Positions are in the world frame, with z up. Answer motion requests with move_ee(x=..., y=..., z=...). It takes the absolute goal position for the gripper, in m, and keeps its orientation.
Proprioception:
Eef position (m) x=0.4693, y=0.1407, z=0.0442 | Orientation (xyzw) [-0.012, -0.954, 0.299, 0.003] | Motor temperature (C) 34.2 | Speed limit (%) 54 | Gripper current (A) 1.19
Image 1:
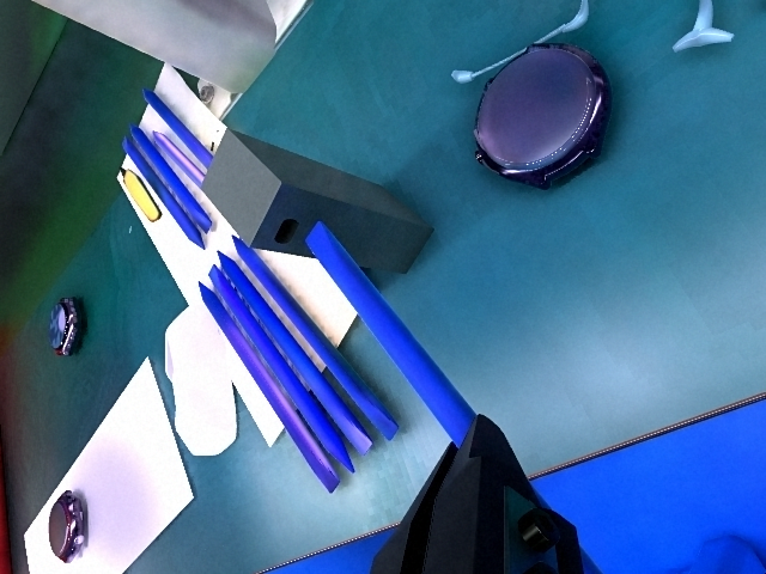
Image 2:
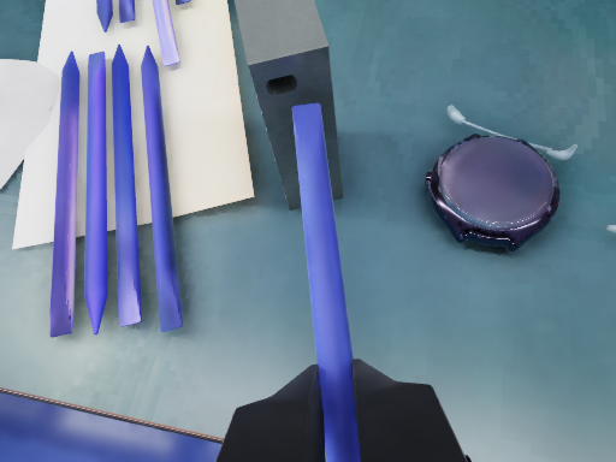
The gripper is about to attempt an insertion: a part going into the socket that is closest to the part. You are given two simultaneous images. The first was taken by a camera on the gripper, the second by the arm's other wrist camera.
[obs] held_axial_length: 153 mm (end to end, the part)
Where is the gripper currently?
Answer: x=0.4693, y=0.1407, z=0.0442
